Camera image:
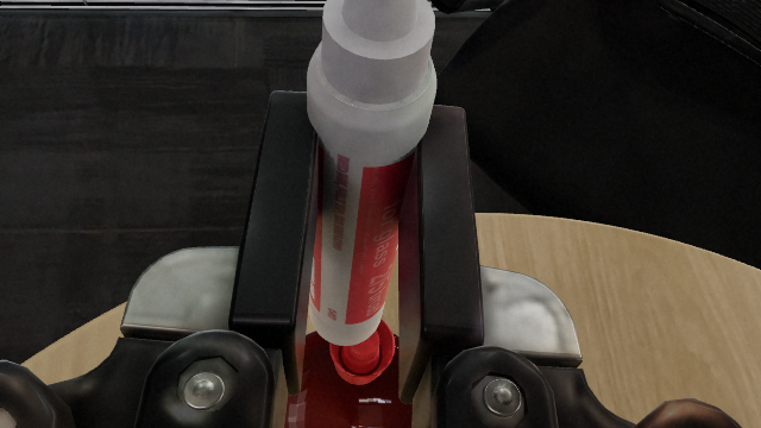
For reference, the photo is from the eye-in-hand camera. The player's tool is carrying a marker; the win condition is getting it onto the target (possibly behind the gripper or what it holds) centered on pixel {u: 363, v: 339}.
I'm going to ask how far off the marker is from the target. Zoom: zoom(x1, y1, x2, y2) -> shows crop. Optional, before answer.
zoom(250, 230, 400, 380)
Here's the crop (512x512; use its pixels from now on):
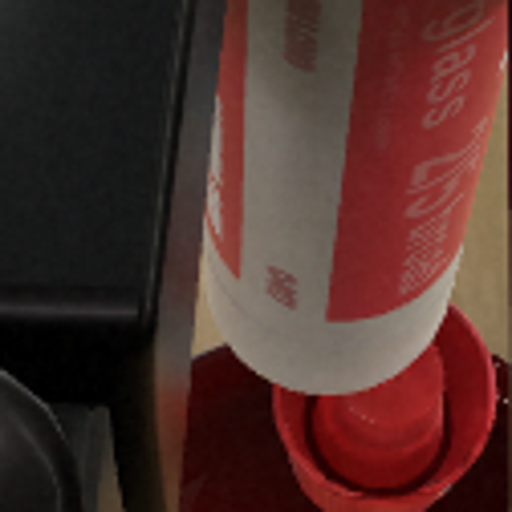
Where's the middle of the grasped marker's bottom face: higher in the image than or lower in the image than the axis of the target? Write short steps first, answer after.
Leading end at [327, 280], target at [388, 374]
Gap along the axis ≈ 15.5 mm
Pushed straight on, it lands at [322, 335]
Its miss has a component of 38.0 px toward the top of the picture
Scale that way ≈ 12.09 px/mm
Offset = 38.0 / 12.09 = 3.1 mm
Answer: higher
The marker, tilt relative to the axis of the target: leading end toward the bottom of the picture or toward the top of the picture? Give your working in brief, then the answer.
Leading end at [327, 280]
30 mm back along its center line: [346, 119]
If it were straight, that would be at [340, 141]
The difference has a component of 22.0 px toward the top of the picture
At about 15.05 px/mm, that's 22.0 / 15.05 = 1.5 mm
Its top leans asin(1.5 / 30) = 3° that way, so its leading end points toward the bottom of the picture
Answer: down
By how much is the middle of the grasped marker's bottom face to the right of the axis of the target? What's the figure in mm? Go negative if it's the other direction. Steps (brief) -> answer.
Leading end at [327, 280], target at [388, 374]
Gap along the axis ≈ 15.5 mm
Pushed straight on, it lands at [322, 335]
Its miss has a component of 66.7 px to the left
Scale that way ≈ 12.36 px/mm
Offset = 66.7 / 12.36 = 5.4 mm
Answer: -5.4
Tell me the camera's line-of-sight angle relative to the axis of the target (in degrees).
14°
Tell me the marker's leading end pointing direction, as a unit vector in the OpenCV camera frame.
[-0.09, 0.47, 0.88]
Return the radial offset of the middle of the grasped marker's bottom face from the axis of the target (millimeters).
6.2 mm
